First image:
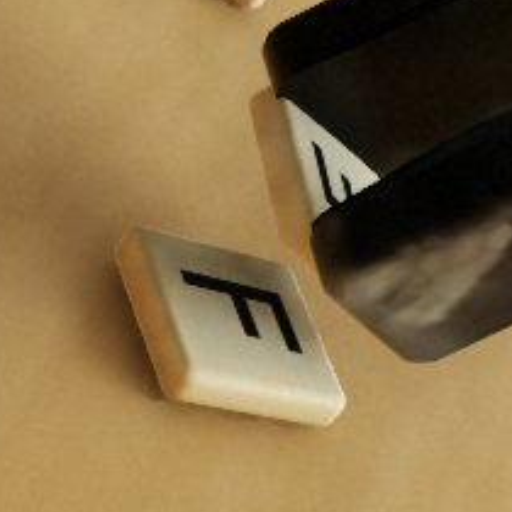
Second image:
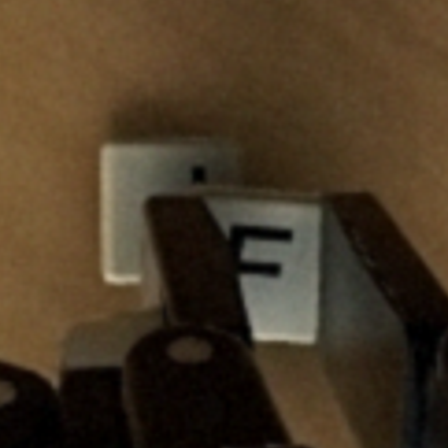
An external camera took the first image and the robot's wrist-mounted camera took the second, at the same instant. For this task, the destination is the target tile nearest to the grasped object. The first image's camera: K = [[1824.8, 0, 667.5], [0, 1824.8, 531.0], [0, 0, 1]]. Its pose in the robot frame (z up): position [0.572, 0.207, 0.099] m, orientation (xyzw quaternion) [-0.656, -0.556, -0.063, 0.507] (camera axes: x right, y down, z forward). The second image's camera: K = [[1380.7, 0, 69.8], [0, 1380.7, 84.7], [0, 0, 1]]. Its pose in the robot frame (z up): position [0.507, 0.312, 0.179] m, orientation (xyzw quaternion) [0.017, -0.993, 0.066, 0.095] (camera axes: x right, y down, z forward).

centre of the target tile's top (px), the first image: [243, 313]
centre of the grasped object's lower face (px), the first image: [315, 219]
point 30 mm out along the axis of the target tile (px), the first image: [431, 83]
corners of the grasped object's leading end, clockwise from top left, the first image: [241, 93], [350, 195], [386, 339], [274, 245]
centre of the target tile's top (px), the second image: [176, 209]
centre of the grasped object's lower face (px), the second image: [251, 257]
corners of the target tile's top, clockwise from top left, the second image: [104, 136], [243, 137], [247, 281], [106, 283]
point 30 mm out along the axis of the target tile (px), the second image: [249, 198]
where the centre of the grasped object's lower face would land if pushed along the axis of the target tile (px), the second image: [233, 258]
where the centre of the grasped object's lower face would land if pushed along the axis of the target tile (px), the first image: [274, 268]
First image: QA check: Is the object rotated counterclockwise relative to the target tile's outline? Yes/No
No
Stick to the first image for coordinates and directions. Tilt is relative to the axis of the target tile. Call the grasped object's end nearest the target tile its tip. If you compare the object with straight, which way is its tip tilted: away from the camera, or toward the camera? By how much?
Toward the camera, 9 degrees
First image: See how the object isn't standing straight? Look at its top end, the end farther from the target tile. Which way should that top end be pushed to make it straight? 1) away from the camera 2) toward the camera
2
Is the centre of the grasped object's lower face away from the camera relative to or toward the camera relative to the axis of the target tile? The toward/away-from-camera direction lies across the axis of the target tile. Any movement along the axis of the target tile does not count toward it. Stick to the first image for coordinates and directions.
away
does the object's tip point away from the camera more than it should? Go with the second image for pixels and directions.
yes
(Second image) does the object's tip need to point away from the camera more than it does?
no
